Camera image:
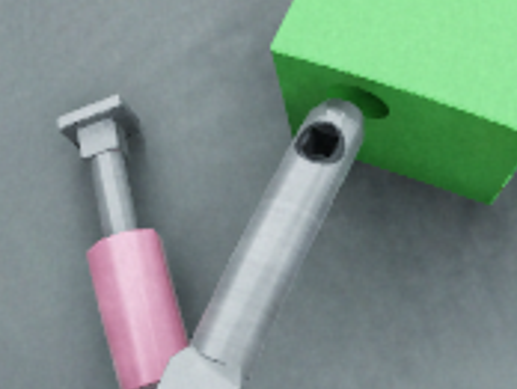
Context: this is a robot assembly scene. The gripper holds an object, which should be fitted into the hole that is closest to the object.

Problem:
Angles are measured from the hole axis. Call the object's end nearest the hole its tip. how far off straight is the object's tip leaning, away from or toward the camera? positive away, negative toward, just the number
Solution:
+7.9°
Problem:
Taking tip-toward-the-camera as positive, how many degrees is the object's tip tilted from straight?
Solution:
-7.9 degrees
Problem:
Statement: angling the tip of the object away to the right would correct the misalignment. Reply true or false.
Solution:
false
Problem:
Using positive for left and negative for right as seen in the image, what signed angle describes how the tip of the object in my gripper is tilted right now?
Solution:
-5.3°
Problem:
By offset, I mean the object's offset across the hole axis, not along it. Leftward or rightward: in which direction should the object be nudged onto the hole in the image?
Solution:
Rightward
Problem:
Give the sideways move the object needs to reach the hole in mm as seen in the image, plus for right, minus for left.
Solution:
+1.3 mm
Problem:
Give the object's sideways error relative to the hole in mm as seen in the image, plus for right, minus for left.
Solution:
-1.3 mm
